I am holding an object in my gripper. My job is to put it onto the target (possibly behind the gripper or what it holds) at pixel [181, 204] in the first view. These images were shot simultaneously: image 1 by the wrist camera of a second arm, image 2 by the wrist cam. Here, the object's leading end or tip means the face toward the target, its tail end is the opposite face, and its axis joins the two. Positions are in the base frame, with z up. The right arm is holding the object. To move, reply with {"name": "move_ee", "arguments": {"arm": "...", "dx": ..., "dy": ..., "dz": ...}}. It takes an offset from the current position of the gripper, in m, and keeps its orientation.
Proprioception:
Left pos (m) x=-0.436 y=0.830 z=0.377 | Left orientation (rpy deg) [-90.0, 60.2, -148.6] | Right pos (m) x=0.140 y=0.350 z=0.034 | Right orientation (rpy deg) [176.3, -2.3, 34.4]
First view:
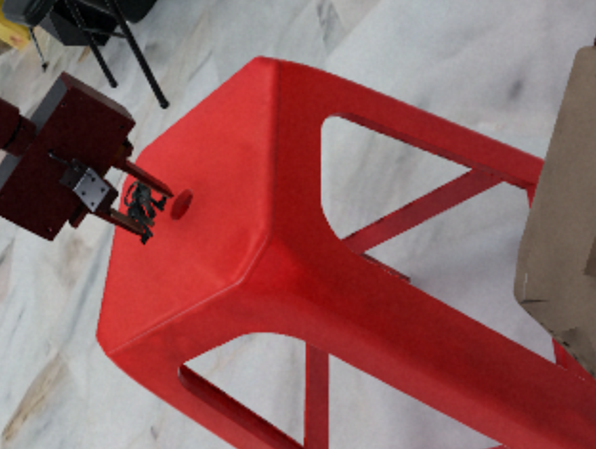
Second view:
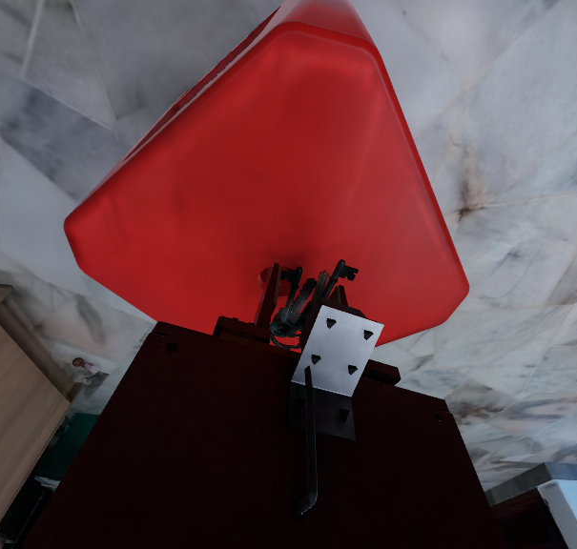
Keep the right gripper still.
{"name": "move_ee", "arguments": {"arm": "right", "dx": 0.000, "dy": 0.000, "dz": 0.000}}
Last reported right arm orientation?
[176.3, -2.3, 34.4]
